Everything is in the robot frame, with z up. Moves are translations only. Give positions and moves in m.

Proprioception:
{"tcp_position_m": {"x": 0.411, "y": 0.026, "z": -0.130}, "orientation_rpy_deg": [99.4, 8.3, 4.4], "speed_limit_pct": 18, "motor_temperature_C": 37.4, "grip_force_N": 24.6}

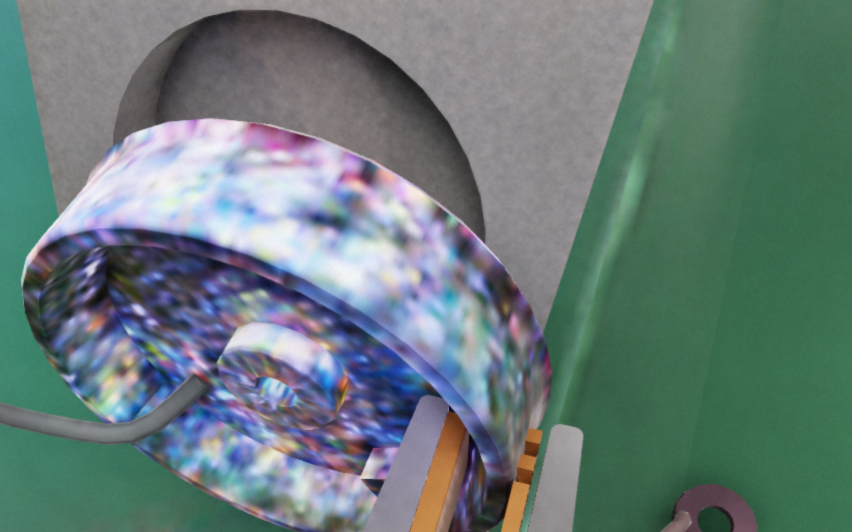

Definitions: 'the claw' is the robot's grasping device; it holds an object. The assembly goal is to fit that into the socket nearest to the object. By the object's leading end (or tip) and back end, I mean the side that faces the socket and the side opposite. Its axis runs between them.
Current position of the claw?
{"x": 0.411, "y": 0.026, "z": -0.130}
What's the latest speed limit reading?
18%
